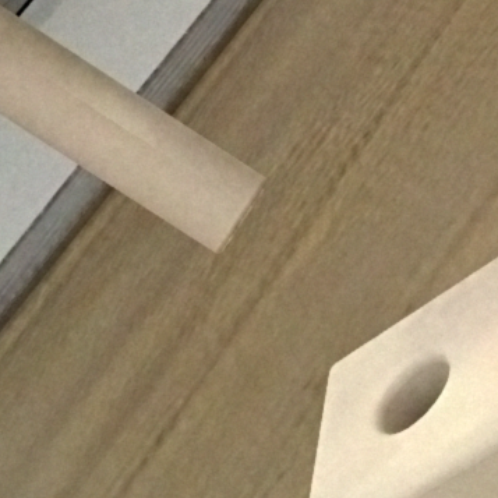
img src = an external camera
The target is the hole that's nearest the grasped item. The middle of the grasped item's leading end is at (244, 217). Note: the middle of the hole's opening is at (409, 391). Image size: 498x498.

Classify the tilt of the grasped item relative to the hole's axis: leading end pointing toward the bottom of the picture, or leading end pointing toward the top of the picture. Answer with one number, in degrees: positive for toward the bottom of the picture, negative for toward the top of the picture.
-9
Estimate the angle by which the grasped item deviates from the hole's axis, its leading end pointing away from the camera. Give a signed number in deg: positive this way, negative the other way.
-21
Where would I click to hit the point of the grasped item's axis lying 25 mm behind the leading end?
(26, 76)
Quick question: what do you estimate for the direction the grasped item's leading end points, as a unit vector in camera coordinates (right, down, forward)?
[0.83, 0.55, 0.09]
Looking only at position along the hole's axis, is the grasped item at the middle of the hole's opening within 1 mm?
no
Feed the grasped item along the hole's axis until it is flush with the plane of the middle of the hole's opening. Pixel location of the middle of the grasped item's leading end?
(423, 379)
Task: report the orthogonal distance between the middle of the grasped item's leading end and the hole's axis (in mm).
2.0 mm
